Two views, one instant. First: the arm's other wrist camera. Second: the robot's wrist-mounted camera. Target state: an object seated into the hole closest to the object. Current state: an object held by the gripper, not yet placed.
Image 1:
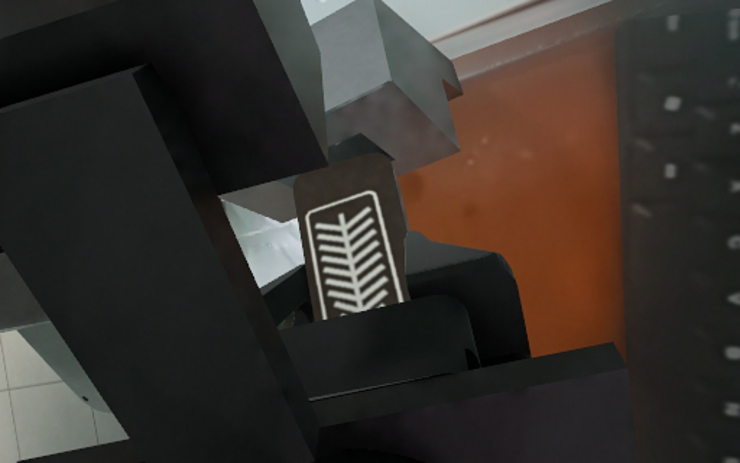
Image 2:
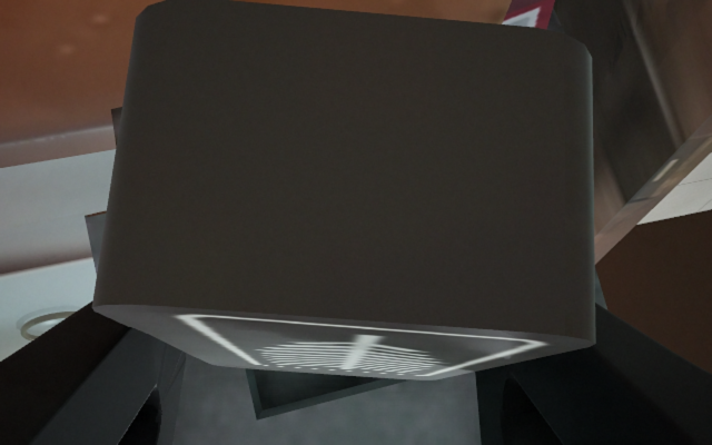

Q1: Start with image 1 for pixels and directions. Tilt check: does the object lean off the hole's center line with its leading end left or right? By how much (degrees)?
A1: left, 2°
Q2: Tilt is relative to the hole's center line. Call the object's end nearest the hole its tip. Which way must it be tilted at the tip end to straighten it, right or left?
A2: right
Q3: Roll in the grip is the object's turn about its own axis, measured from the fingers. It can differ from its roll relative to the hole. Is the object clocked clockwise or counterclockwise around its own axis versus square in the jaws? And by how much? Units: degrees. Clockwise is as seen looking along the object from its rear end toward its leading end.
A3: clockwise, 1°
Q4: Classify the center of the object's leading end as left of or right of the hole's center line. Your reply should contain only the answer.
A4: right
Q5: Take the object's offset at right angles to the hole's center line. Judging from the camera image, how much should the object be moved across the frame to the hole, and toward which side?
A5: 4.3 mm toward the left
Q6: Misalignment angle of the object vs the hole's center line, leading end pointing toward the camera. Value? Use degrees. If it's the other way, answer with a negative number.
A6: 5
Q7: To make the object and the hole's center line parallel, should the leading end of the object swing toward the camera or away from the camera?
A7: away
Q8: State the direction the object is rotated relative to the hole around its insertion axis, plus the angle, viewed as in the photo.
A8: clockwise, 18°
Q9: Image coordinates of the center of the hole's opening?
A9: x=331, y=167
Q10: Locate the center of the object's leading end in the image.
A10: x=345, y=172
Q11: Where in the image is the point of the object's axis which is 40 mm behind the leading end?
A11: x=368, y=280
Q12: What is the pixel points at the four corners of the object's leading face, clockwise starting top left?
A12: x=295, y=173, x=381, y=149, x=390, y=171, x=312, y=192
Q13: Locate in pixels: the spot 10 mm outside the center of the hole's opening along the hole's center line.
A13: x=336, y=192
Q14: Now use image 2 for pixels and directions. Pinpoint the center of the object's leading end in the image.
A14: x=329, y=306
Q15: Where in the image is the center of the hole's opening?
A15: x=353, y=313
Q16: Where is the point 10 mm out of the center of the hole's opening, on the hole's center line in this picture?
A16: x=357, y=312
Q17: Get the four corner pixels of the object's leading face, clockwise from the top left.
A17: x=243, y=235, x=423, y=249, x=417, y=380, x=229, y=367
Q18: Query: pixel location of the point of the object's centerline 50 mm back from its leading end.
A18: x=335, y=240
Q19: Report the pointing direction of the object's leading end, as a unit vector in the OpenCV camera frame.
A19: [-0.05, 0.24, 0.97]
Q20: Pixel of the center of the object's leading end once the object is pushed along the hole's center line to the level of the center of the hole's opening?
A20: x=328, y=307
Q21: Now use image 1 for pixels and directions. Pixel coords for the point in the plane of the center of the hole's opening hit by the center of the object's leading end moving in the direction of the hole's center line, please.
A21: x=343, y=165
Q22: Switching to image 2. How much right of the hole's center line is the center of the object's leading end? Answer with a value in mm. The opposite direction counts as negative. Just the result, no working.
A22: -4.2
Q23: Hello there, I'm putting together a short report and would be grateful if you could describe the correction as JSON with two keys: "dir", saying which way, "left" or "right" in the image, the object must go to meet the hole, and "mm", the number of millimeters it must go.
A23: {"dir": "right", "mm": 4.2}
